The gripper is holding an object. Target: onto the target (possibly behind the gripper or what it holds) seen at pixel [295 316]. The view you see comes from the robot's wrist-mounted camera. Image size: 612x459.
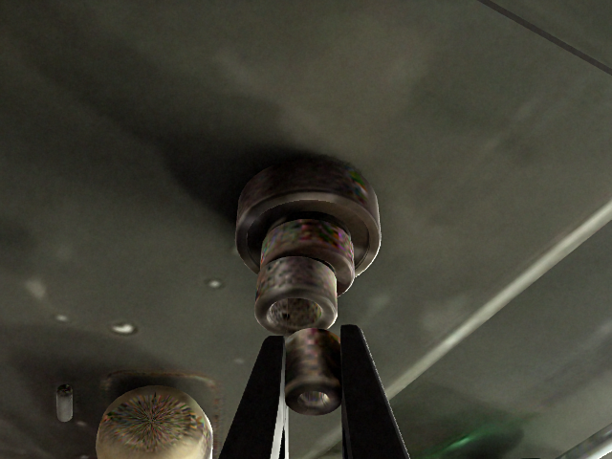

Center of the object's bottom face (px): (313, 344)
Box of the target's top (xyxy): [254, 290, 337, 340]
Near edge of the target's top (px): (295, 290)
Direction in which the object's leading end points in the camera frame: [0.00, -0.69, 0.72]
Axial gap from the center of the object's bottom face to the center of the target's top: 4.7 mm
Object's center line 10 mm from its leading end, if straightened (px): (314, 390)
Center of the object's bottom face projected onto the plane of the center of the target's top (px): (313, 323)

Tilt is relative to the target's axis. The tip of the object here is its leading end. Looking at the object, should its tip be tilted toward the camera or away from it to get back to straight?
toward

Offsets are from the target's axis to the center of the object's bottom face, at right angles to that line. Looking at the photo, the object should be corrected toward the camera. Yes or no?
Yes

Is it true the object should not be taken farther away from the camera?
Yes
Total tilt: 2.7°
